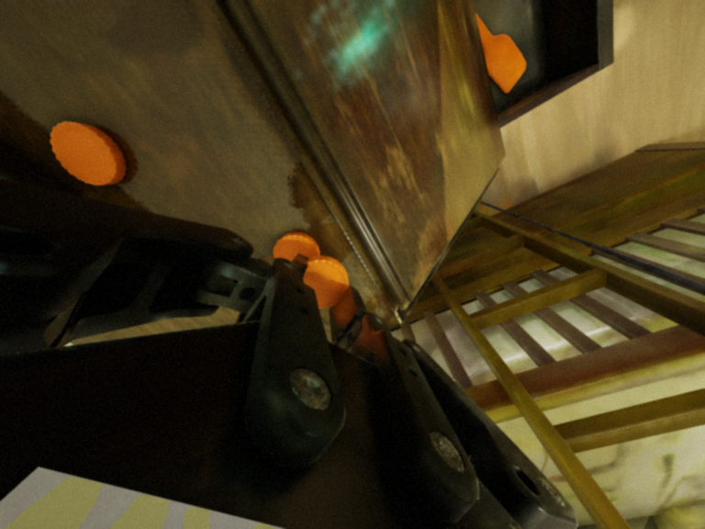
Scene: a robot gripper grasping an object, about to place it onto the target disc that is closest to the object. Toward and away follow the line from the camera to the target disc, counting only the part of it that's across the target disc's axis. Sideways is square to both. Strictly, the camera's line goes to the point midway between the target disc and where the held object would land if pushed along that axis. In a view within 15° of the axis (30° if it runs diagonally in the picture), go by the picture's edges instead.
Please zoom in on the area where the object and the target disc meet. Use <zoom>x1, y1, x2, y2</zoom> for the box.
<zoom>240, 190, 410, 360</zoom>
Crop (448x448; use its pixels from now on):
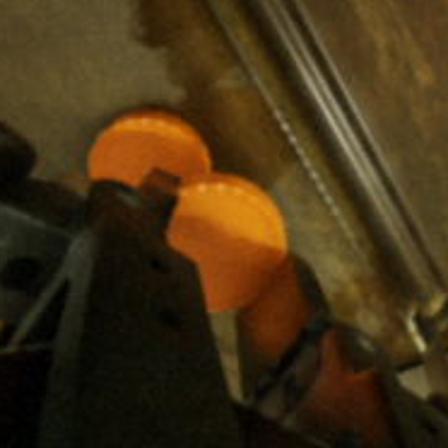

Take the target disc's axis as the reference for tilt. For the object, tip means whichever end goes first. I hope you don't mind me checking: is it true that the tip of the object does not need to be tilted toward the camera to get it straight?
No

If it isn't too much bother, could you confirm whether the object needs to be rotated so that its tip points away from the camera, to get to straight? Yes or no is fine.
No

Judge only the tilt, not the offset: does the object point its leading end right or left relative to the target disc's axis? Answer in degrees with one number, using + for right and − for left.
-0.4
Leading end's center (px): (216, 237)
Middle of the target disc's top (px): (148, 175)
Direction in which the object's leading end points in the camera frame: [-0.06, -0.37, 0.93]
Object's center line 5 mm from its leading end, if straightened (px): (213, 248)
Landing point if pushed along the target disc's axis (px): (225, 191)
